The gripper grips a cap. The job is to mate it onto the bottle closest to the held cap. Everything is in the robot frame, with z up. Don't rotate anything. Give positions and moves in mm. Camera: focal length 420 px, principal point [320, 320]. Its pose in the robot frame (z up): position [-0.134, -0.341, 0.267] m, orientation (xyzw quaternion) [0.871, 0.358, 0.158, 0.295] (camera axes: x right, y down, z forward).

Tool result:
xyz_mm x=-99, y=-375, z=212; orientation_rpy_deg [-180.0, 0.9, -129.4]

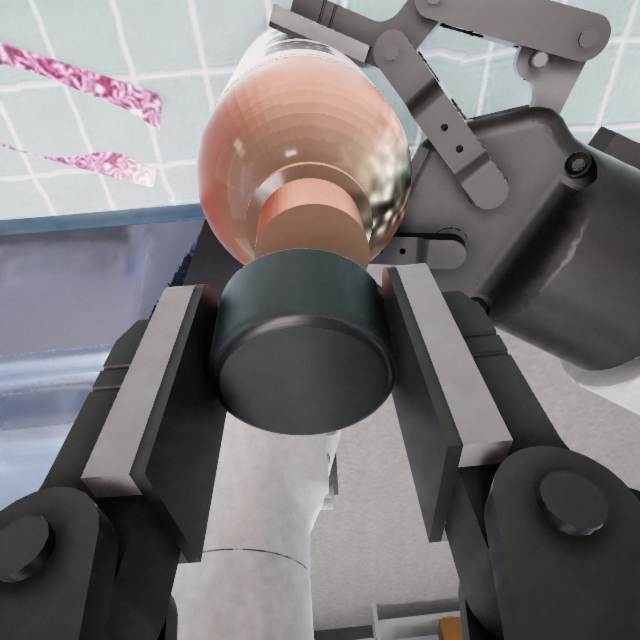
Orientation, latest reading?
[-180.0, 0.9, -129.4]

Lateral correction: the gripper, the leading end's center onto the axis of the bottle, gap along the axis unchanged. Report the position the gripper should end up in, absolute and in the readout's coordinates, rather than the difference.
x=-98, y=-372, z=212

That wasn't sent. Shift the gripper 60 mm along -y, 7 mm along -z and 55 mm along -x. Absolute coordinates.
x=-154, y=-435, z=205
